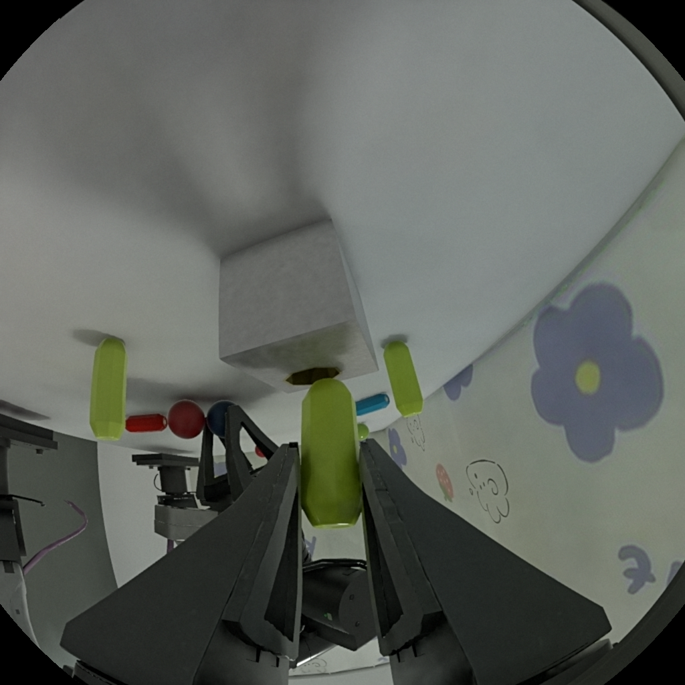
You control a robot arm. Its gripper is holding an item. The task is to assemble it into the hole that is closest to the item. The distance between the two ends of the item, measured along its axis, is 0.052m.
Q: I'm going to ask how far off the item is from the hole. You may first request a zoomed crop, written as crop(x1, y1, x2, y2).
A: crop(170, 350, 450, 630)
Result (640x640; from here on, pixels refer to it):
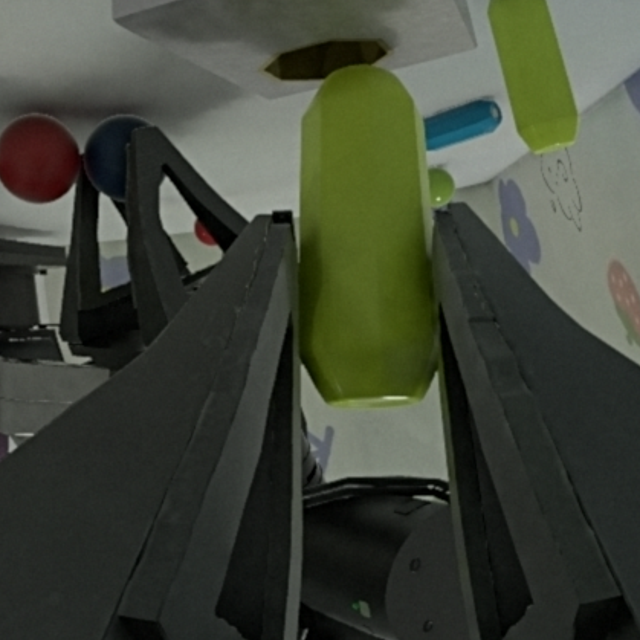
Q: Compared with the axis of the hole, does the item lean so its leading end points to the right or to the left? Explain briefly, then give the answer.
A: Leading end at x=361, y=85
50 mm back along its center line: x=373, y=388
If it were straight, that would be at x=420, y=380
The difference has a component of 46.1 px to the left
At about 6.87 px/mm, that's 46.1 / 6.87 = 6.7 mm
Its tail end leans asin(6.7 / 50) = 8° that way, so its leading end points to the right
=> right
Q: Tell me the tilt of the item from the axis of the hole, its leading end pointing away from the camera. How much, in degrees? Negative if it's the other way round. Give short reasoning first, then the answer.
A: If it were straight, the item would be seen about 75° from end-on
It's seen about 57° from end-on
Its tail end leans 75 - 57 = 18° nearer to the camera, so its leading end points further from the camera
=> 18
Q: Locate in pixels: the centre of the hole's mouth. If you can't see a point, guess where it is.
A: x=326, y=62
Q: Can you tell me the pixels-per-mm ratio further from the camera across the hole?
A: 1.7
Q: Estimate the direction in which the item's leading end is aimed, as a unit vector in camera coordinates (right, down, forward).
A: [-0.05, -0.74, 0.67]
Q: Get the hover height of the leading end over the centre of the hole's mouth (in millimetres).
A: 5.1 mm
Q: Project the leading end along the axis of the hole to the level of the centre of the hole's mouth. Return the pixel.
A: x=356, y=57
